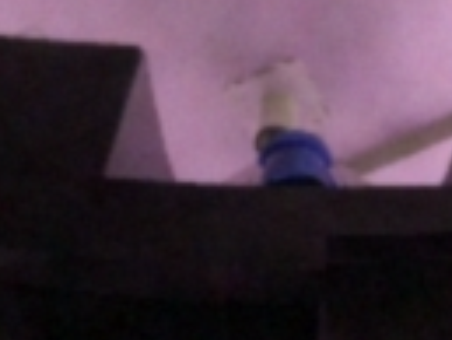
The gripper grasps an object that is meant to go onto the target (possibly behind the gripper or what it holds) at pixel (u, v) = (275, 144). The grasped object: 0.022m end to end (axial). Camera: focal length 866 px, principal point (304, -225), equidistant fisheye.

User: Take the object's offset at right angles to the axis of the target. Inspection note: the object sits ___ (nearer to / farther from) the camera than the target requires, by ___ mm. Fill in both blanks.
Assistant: Farther from, 1.6 mm
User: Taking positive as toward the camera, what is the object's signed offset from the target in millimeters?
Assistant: -1.6 mm
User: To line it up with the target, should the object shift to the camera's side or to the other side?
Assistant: the camera's side
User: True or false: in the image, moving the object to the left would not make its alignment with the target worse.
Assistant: True
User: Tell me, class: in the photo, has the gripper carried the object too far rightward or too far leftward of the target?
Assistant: It has carried it too far rightward.
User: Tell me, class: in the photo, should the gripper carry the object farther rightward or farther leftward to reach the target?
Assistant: It should carry it farther leftward.
